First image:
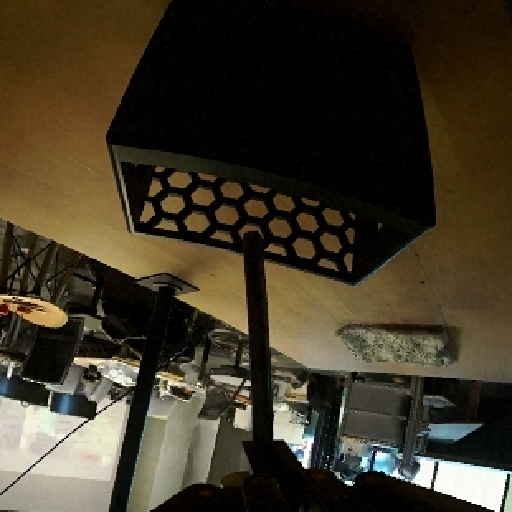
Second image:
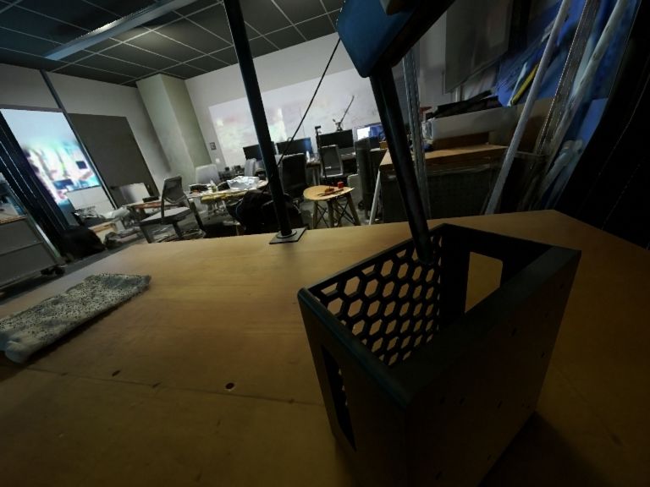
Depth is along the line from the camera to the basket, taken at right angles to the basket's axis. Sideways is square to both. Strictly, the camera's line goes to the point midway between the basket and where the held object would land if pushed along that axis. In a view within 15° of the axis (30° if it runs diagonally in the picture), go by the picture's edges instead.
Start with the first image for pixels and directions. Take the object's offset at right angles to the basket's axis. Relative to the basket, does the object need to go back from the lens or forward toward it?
Forward toward the lens, 3.3 mm.

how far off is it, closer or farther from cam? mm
farther, 3.3 mm

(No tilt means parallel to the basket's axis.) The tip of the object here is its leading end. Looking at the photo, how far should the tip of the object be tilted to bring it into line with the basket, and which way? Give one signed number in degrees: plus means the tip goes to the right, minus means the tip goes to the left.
13.4°

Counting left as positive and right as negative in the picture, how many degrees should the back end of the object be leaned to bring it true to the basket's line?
13.4°

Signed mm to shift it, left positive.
-2.8 mm

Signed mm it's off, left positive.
2.8 mm

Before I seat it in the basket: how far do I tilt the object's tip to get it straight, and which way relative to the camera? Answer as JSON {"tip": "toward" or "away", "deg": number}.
{"tip": "away", "deg": 4.2}

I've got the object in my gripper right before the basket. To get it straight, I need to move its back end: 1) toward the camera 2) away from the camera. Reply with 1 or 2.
1
